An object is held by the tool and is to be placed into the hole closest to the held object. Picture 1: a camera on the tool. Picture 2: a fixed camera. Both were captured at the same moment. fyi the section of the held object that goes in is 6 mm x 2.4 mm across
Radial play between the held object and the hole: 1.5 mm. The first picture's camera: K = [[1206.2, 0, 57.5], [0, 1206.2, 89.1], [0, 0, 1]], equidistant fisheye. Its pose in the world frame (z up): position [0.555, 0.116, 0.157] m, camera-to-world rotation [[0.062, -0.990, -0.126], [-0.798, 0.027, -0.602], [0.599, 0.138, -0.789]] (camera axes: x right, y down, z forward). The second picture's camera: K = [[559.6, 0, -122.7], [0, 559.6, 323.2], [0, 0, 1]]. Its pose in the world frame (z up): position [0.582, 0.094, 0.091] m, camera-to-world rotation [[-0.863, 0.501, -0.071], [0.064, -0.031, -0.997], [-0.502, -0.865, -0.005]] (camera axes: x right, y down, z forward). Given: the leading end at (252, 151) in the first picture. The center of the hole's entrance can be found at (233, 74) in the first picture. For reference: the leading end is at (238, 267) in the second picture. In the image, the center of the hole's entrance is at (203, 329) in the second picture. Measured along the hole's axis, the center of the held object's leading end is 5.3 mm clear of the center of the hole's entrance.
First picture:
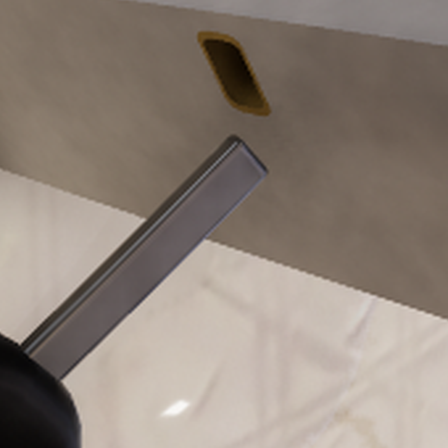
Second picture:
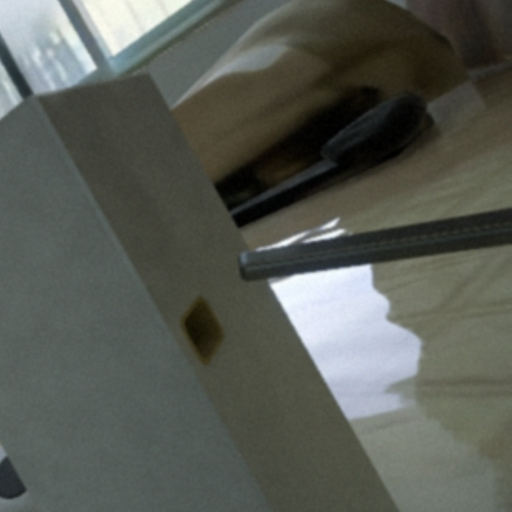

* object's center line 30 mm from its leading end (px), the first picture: (41, 363)
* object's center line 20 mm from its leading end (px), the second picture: (466, 232)
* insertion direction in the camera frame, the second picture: [-0.58, 0.33, 0.75]
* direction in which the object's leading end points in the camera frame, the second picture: [-0.83, 0.13, 0.55]
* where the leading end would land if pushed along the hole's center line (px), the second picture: (196, 284)
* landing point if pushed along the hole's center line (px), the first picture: (282, 118)
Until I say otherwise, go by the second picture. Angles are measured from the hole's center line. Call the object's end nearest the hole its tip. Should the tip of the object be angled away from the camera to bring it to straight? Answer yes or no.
yes
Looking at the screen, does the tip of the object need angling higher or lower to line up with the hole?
Lower
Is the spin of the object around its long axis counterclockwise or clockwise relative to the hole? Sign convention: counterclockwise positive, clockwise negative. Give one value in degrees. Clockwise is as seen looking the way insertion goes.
3
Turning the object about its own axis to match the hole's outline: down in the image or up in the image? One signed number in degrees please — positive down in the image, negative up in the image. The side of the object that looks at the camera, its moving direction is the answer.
-3
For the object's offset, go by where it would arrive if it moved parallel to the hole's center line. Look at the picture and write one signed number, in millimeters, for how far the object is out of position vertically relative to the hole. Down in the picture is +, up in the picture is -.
-5.6 mm
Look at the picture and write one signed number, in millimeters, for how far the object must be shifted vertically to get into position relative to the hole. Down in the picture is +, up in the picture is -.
+5.6 mm
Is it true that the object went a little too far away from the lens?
Yes
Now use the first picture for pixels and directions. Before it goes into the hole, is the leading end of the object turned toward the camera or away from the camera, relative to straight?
toward
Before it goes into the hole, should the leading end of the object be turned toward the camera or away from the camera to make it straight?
away
